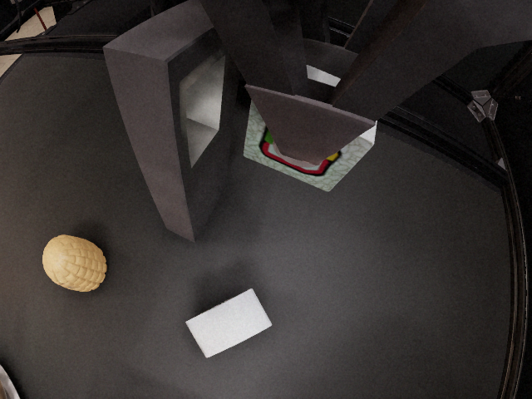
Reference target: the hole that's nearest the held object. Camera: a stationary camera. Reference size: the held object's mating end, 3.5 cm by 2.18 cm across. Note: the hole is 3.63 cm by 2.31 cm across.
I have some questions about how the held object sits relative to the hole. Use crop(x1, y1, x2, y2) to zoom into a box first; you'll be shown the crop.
crop(100, 0, 360, 260)
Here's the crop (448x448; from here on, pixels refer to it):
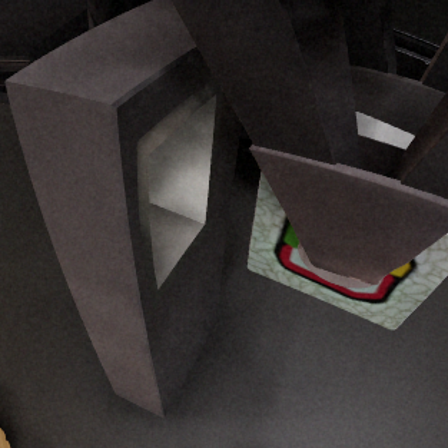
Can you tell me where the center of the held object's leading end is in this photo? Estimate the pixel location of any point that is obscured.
(272, 185)
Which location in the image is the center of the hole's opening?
(182, 197)
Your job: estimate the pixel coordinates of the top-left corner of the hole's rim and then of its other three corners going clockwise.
(145, 157), (217, 93), (205, 223), (156, 292)
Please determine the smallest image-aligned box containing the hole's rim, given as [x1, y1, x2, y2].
[145, 93, 217, 292]
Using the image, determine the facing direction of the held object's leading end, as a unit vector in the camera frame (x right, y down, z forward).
[-0.92, -0.39, -0.01]
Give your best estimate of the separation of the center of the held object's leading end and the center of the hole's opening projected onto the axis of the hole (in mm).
14.6
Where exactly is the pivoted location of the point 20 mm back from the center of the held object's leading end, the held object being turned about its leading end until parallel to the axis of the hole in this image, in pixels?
(364, 225)
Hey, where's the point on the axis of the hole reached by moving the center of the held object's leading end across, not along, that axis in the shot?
(249, 224)
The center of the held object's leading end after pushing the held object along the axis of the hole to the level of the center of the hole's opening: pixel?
(208, 161)
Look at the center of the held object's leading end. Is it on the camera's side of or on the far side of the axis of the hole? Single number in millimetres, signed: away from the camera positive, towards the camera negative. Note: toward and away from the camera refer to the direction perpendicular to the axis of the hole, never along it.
6.2
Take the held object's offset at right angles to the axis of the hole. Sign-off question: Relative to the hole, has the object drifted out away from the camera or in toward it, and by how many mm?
Out away from the camera, 6.2 mm
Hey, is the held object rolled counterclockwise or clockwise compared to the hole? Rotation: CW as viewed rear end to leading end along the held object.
Counterclockwise
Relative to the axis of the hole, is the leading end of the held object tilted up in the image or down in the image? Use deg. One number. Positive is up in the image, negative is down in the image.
-1
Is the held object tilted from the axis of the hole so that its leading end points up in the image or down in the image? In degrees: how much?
1 degree down
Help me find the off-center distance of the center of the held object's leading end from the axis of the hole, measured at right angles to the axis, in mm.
10.7
